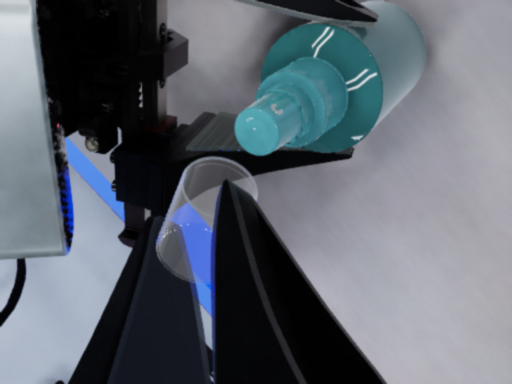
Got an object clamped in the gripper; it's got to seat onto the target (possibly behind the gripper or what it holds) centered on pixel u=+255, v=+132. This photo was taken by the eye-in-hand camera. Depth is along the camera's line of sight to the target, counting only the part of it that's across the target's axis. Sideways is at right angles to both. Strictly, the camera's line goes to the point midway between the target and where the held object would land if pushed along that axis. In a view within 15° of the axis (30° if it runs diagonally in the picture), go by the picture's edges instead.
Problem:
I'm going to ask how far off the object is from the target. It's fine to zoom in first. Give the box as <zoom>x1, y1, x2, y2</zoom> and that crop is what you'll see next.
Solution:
<zoom>90, 90, 310, 310</zoom>
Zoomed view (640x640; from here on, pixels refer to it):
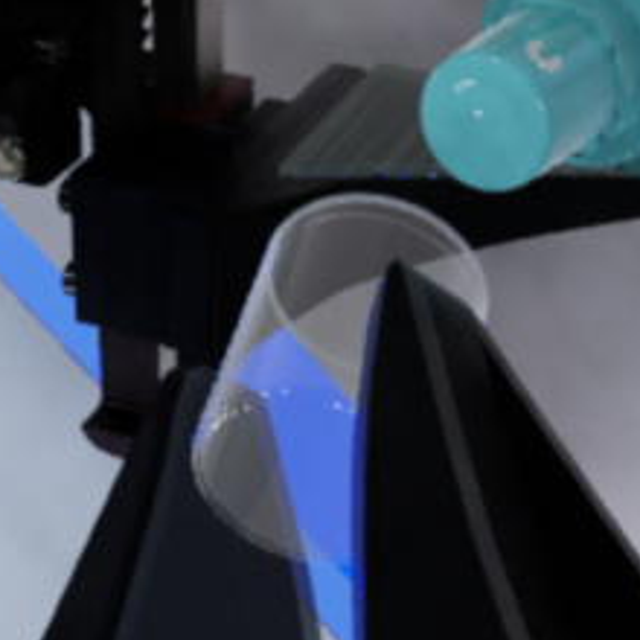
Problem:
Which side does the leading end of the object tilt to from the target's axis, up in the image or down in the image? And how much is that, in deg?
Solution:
up, 21°
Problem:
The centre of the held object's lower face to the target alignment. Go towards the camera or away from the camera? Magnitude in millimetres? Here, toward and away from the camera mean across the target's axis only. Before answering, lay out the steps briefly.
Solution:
Leading end at (375, 287), target at (482, 124)
Gap along the axis ≈ 20.6 mm
Pushed straight on, it lands at (482, 205)
Its miss has a component of 47.1 px away from the camera
Scale that way ≈ 8.23 px/mm
Offset = 47.1 / 8.23 = 5.7 mm
So: towards, 5.7 mm
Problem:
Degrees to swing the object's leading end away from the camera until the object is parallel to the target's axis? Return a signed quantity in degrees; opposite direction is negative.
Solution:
-7
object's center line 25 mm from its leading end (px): (309, 483)
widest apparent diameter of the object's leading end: 228 px
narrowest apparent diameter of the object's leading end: 173 px
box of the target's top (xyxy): [418, 52, 548, 193]
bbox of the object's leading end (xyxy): [265, 193, 488, 373]
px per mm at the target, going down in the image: 10.2
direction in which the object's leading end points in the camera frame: [0.16, -0.62, 0.77]
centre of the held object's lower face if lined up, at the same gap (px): (372, 199)
